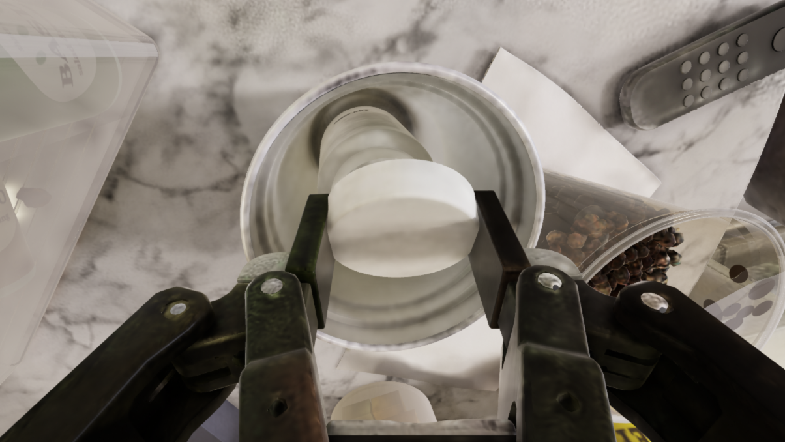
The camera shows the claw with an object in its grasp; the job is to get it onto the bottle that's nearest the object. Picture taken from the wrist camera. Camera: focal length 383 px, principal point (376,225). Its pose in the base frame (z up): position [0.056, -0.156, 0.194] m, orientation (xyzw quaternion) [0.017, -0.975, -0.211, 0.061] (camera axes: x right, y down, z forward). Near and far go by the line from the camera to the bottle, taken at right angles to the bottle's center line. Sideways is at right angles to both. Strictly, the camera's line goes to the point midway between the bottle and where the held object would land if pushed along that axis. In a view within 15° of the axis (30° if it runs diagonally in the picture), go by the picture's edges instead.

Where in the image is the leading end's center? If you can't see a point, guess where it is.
(400,209)
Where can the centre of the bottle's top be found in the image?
(385,211)
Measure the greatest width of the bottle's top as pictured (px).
109 px
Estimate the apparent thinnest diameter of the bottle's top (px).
99 px
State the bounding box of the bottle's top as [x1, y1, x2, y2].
[331, 158, 439, 257]
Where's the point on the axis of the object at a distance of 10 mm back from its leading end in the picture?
(401,235)
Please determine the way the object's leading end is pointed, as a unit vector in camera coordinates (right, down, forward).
[-0.02, -0.83, 0.56]
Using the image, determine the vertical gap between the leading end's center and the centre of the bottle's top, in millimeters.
20 mm
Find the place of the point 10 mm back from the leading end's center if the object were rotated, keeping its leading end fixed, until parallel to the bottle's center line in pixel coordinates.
(405,222)
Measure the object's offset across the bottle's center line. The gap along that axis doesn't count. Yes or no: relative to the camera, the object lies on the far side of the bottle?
No
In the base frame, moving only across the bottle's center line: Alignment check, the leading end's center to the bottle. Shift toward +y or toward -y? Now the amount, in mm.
+y, 9 mm
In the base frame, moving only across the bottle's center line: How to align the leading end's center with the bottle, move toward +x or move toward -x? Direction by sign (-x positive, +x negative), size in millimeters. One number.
-1
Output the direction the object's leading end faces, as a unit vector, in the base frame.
[-0.05, -0.52, -0.85]
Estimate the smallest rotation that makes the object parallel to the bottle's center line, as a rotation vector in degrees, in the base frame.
[31, -3, 0]
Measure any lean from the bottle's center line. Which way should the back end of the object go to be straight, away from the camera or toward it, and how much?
Toward the camera, 28 degrees.
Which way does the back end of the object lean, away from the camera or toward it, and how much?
Away from the camera, 28 degrees.
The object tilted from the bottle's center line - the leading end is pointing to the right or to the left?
right
